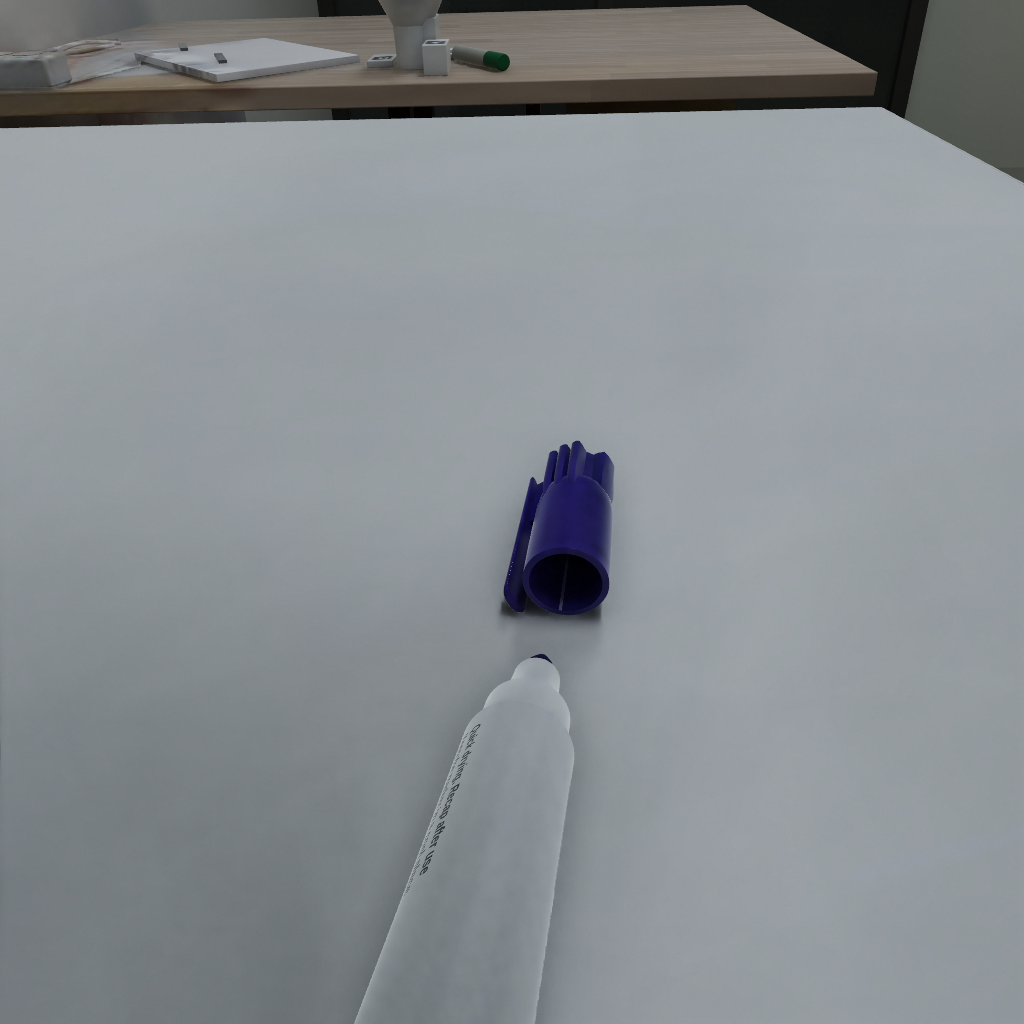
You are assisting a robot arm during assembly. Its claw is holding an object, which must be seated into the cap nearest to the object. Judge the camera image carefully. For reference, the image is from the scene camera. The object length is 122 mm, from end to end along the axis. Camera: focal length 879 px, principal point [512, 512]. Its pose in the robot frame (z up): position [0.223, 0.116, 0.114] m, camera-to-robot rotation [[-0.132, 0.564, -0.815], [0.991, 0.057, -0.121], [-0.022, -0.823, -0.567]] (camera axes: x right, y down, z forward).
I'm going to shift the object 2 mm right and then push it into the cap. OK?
Not yet. Swing the object's tail end 3° right and 18° away from the camera, pivoting on its leading end. Then make that move, and push it straight in.

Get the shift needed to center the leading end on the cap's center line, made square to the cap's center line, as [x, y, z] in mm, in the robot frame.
[0.0, 2.3, 0.6]

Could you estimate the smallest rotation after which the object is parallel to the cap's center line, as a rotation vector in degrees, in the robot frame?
[0, 18, 1]

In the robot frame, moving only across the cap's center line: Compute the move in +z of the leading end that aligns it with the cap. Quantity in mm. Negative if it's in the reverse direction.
1

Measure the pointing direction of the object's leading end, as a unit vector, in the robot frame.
[-0.95, 0.01, -0.31]

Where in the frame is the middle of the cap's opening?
[565, 583]

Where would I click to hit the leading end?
[542, 657]

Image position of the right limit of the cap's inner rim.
[602, 588]

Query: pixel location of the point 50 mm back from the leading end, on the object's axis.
[489, 858]

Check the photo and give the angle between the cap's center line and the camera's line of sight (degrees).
40°

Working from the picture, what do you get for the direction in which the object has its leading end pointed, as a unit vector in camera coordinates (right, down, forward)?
[0.15, -0.28, 0.95]

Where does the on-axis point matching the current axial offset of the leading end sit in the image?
[556, 656]

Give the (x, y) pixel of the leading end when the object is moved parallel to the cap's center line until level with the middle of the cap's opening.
[553, 584]

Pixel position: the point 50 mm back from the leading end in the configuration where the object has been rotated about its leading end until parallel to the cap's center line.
[497, 959]
